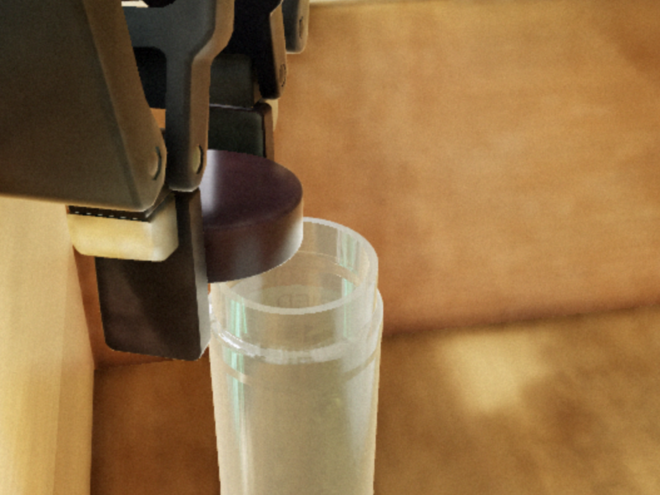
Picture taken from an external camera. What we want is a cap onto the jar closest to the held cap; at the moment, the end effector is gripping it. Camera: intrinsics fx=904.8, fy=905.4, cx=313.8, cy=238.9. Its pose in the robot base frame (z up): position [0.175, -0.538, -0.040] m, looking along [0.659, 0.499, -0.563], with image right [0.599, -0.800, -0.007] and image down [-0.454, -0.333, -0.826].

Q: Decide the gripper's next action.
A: Swing the cap's tail end 3° left and 6° closer to the camera, pivoting on its bottom. Shift the cap 19.7 mm right and 4.1 mm closer to the camera. Then push it straight on.
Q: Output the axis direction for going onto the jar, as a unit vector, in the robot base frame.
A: [0.00, 0.00, -1.00]
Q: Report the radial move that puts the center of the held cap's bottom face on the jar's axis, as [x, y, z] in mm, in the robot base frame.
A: [10.1, -17.4, 0.0]
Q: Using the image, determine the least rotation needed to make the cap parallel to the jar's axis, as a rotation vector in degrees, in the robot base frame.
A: [2, -7, 0]
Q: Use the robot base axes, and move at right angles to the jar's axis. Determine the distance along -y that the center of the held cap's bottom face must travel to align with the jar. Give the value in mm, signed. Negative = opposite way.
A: 17.4
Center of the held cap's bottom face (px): (205, 234)
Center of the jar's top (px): (293, 261)
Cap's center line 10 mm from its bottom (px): (204, 194)
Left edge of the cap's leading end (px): (106, 236)
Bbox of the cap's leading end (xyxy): [105, 194, 302, 284]
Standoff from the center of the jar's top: 5.8 mm
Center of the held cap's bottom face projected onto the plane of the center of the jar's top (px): (207, 255)
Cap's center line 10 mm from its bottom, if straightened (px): (201, 197)
